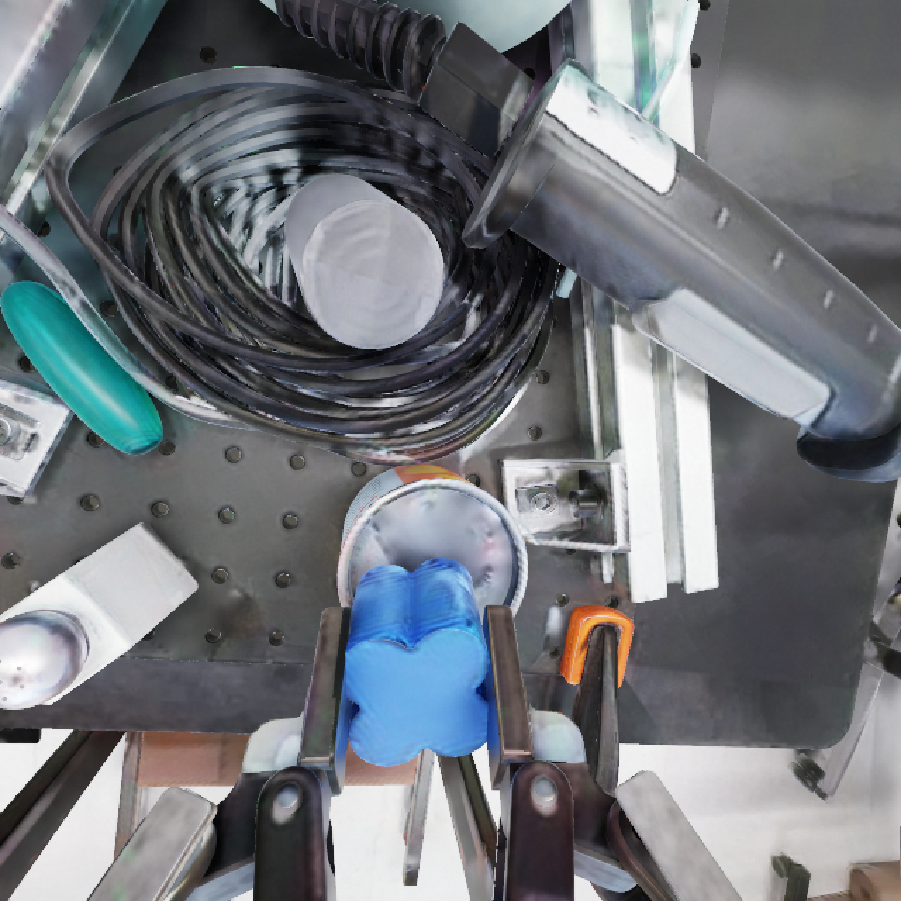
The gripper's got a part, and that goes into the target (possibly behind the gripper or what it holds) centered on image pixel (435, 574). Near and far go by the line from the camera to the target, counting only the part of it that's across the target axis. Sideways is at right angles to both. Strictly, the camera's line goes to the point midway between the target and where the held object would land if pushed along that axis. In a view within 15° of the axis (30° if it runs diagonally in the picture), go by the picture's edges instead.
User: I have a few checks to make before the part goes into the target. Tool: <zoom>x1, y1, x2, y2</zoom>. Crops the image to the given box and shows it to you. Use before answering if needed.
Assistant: <zoom>160, 461, 600, 901</zoom>
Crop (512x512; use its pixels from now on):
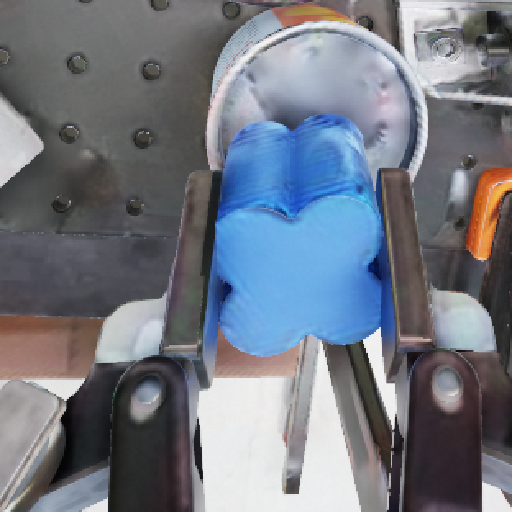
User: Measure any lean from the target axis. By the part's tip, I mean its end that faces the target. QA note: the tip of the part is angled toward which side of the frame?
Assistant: Right
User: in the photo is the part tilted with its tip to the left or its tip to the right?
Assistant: right
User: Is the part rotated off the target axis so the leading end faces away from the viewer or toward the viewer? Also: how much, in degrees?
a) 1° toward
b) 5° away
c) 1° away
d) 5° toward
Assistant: d
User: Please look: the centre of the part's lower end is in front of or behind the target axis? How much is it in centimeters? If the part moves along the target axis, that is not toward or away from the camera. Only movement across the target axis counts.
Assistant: 0.74 cm behind
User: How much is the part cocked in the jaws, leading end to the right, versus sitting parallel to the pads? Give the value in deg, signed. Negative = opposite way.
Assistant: 0
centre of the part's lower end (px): (299, 177)
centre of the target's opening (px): (321, 132)
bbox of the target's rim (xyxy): [219, 34, 416, 228]
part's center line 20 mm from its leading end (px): (300, 221)
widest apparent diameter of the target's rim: 202 px
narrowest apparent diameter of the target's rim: 189 px
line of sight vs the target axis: 21°
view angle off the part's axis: 30°
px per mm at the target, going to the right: 3.5
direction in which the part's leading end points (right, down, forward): [-0.07, -0.22, 0.97]
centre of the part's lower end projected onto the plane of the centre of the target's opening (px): (297, 169)
